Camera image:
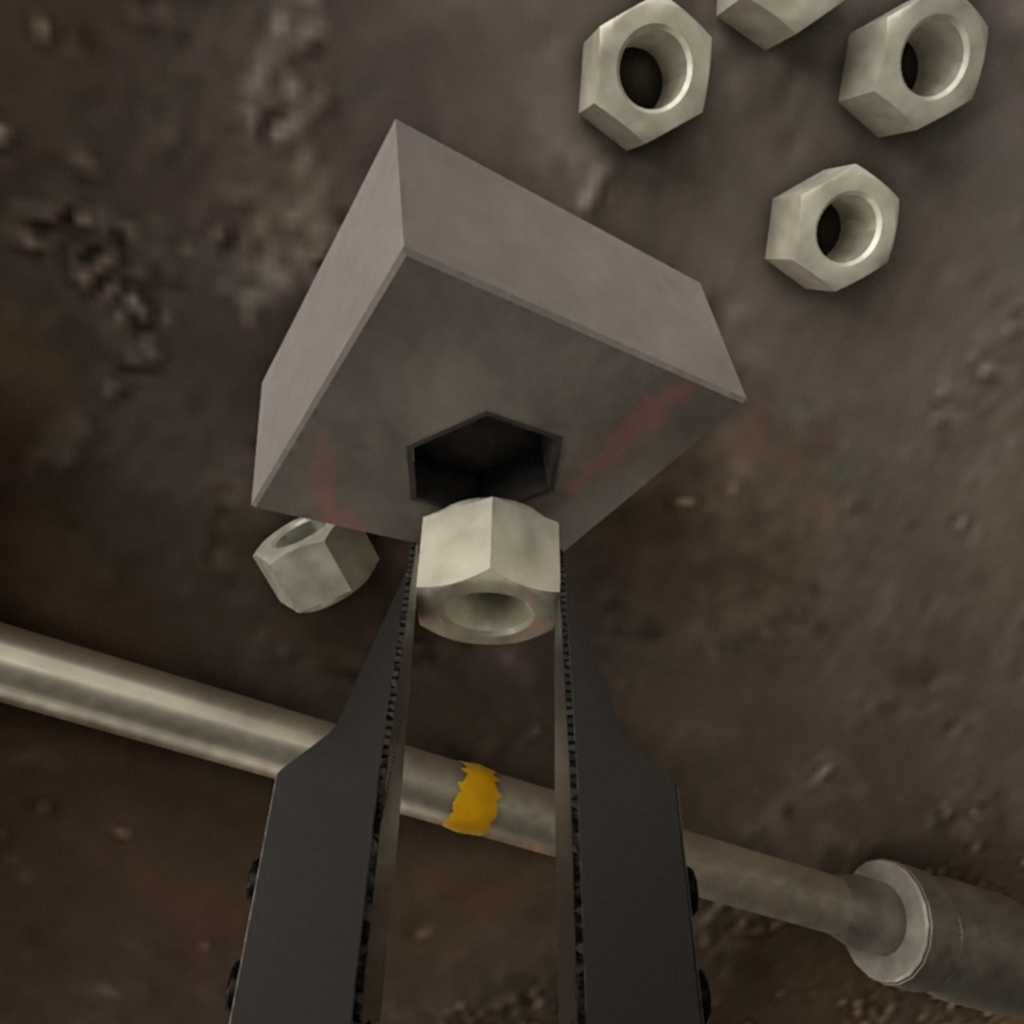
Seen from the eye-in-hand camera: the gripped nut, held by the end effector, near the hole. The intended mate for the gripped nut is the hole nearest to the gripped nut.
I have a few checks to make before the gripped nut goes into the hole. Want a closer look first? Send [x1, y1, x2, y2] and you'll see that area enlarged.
[300, 310, 630, 640]
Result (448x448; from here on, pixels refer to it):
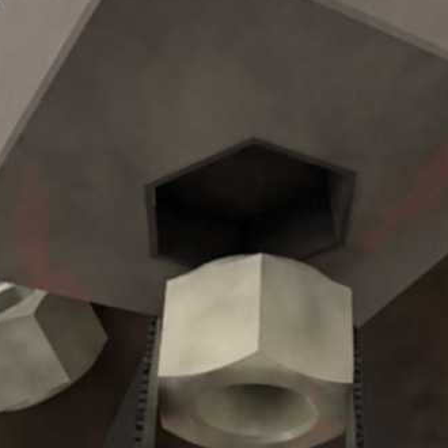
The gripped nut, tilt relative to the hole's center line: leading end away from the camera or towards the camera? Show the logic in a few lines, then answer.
If it were straight, the gripped nut would be seen about 58° from end-on
It's seen about 56° from end-on
Its tail end leans 58 - 56 = 2° towards the camera, so its leading end points away from the camera
So: away
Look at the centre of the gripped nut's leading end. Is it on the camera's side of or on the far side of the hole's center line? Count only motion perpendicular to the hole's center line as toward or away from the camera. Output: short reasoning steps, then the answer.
Leading end at x=258, y=302, hole at x=250, y=216
Gap along the axis ≈ 5.5 mm
Pushed straight in, it lands at x=253, y=262
Its miss has a component of 45.7 px away from the camera
Scale that way ≈ 5.27 px/mm
Offset = 45.7 / 5.27 = 8.7 mm
So: far side
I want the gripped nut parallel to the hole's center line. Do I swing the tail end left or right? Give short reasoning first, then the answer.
Leading end at x=258, y=302
10 mm back along its center line: x=255, y=381
If it were straight, that would be at x=268, y=381
The difference has a component of 12.5 px left
At about 9.42 px/mm, that's 12.5 / 9.42 = 1.3 mm
Its tail end leans asin(1.3 / 10) = 7° that way, so its leading end points right
So: right
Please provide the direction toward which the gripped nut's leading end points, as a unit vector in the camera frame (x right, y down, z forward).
[0.01, -0.82, 0.58]
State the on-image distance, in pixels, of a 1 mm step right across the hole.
9.3
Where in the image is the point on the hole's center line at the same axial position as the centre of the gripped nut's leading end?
x=255, y=258
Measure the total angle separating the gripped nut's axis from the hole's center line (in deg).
8°
